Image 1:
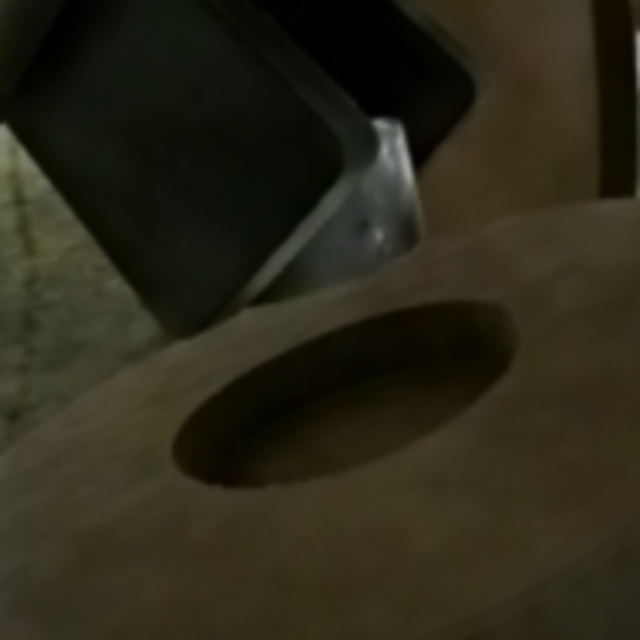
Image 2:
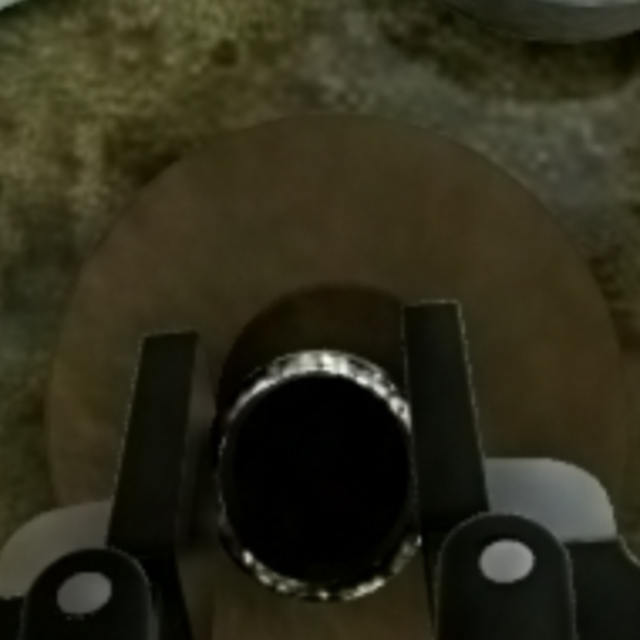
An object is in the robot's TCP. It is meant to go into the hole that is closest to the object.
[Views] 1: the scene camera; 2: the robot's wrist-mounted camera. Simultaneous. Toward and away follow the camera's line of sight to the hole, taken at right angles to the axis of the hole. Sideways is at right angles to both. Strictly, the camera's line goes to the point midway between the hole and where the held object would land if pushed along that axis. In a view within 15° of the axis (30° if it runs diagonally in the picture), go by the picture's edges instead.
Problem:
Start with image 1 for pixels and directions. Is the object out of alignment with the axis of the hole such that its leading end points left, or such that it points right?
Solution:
Left
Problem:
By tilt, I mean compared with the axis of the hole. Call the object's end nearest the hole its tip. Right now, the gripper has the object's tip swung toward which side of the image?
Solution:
Left
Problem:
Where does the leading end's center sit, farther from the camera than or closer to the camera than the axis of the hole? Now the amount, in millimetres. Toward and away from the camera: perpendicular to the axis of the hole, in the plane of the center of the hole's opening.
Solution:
Farther, 6 mm
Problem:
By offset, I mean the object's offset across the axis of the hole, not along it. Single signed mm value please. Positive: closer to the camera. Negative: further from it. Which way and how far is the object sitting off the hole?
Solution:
-6
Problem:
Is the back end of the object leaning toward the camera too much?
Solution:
No
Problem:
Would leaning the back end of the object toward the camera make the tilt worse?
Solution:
No
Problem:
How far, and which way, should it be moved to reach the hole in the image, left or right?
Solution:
2 mm right
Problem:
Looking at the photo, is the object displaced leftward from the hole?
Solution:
Yes
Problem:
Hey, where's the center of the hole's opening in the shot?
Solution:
(344, 385)
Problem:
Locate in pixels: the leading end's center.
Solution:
(280, 271)
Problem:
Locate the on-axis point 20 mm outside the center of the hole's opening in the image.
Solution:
(272, 182)
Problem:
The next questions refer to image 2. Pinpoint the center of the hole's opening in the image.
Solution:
(338, 407)
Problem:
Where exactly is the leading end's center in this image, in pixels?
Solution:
(322, 464)
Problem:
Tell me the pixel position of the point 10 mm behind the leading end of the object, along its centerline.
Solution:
(317, 474)
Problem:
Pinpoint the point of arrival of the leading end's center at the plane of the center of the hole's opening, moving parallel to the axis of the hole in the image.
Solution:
(315, 448)
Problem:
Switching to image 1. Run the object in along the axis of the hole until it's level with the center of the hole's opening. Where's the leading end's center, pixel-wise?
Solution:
(315, 374)
